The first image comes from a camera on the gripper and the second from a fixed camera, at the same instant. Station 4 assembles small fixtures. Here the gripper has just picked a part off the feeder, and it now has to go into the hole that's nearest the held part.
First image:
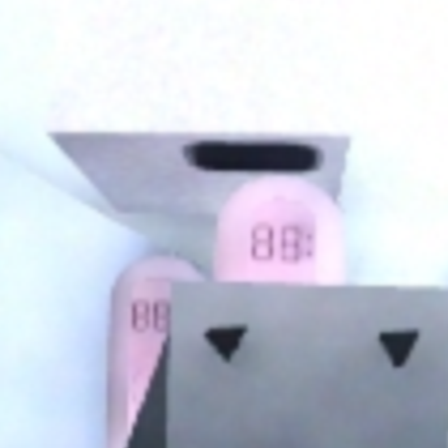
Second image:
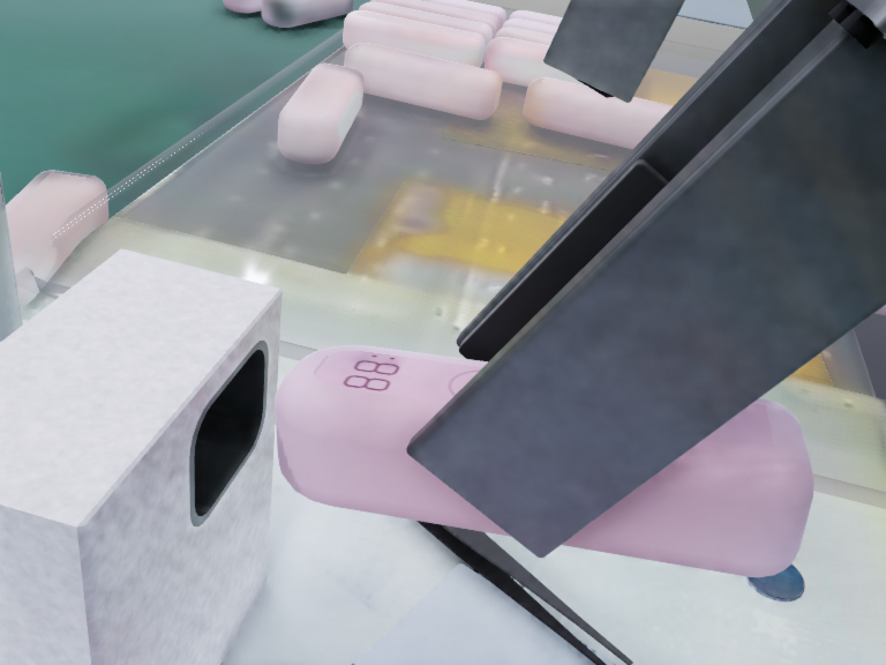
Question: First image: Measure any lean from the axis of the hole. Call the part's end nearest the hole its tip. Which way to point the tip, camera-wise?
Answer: Toward the camera.
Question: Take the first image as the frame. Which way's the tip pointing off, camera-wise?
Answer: Away from the camera.
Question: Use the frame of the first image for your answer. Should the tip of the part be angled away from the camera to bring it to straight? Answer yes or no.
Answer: no
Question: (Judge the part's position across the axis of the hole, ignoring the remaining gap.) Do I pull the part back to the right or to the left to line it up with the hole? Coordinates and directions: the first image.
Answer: left
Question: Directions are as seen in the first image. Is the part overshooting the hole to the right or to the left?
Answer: right
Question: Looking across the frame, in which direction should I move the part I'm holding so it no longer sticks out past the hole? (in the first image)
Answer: To the left.
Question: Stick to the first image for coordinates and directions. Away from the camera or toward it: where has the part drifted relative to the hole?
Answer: Toward it
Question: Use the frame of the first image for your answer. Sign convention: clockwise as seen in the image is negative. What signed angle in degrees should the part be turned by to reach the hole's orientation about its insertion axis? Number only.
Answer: 5
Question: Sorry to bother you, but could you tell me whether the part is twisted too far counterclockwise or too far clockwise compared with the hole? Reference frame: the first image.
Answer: Clockwise
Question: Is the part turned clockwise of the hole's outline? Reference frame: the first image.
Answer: Yes.
